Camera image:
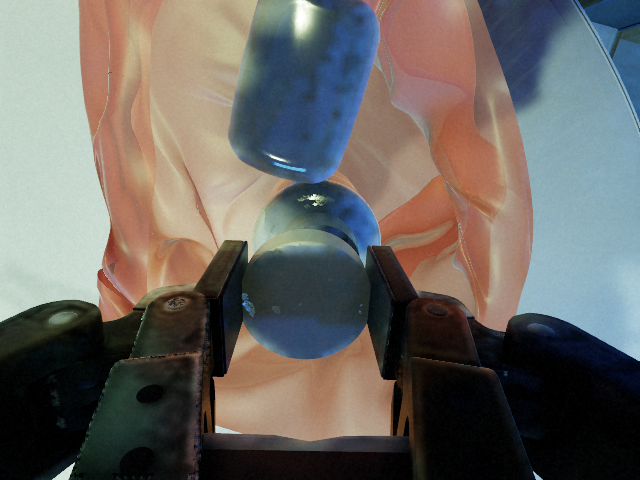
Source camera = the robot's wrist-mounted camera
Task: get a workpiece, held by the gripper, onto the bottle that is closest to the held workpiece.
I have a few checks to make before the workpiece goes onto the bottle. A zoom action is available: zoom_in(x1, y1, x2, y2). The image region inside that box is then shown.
zoom_in(190, 130, 420, 360)
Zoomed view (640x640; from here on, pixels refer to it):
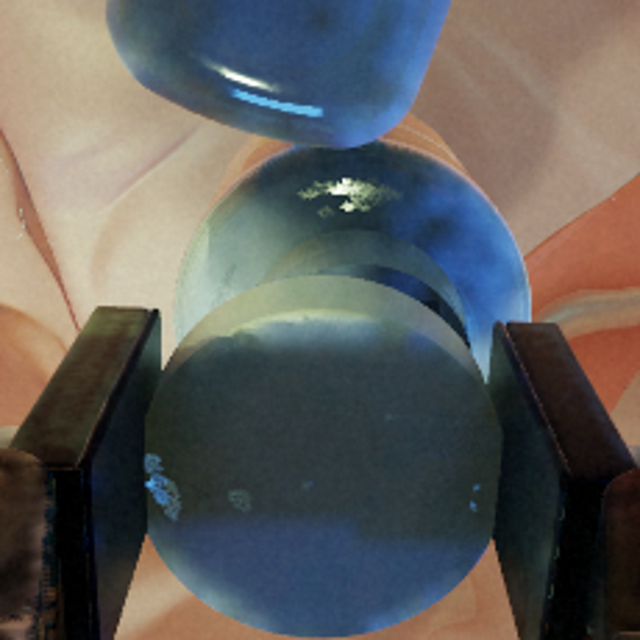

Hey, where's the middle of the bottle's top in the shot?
(358, 376)

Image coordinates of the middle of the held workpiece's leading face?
(322, 437)

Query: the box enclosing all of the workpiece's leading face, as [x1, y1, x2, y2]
[150, 275, 492, 582]

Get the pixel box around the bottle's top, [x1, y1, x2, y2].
[241, 263, 474, 481]

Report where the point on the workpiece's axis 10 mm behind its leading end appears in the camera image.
(322, 481)

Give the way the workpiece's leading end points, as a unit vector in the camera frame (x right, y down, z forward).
[-0.03, -0.35, 0.94]

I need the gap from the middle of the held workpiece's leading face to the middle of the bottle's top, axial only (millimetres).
20.3 mm

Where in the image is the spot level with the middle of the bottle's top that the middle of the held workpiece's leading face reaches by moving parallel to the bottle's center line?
(322, 373)

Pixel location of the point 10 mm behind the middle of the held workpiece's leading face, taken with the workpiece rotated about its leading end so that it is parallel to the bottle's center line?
(322, 476)

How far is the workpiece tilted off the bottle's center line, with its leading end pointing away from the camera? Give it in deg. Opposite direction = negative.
-3

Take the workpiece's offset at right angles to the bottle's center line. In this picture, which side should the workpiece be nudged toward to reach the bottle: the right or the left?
It should be nudged toward the right.

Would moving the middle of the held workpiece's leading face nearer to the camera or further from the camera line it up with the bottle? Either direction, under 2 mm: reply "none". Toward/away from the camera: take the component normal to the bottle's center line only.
none
